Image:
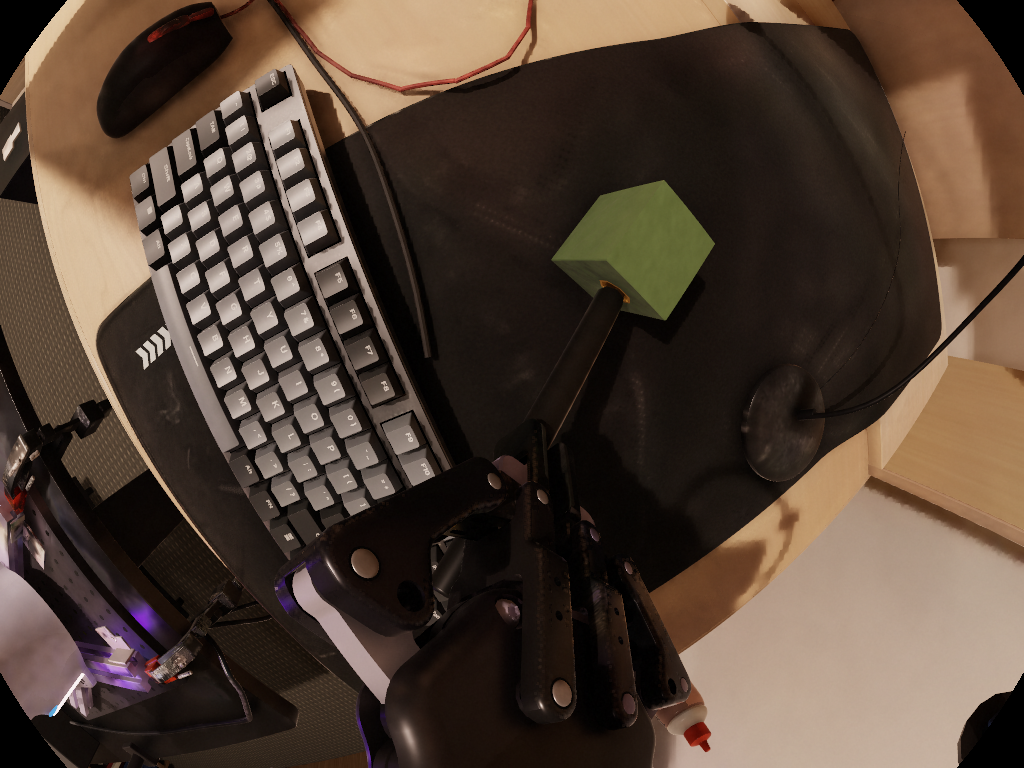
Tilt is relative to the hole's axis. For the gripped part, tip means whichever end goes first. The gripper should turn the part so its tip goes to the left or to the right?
So the tip goes to the right.

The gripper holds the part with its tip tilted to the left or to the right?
The tip is tilted to the left.

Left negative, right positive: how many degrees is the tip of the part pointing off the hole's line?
-5.8°

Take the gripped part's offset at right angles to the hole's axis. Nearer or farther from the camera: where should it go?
farther

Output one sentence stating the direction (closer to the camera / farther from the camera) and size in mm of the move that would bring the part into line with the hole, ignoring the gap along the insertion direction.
Move it 3.1 mm farther from the camera.

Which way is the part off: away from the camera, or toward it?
toward

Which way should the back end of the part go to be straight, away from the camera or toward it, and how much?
Away from the camera, 25.6 degrees.

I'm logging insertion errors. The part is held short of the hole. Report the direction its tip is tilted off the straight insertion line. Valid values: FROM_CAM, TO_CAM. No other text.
FROM_CAM

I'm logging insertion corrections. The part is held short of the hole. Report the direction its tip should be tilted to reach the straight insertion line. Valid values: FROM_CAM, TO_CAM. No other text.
TO_CAM
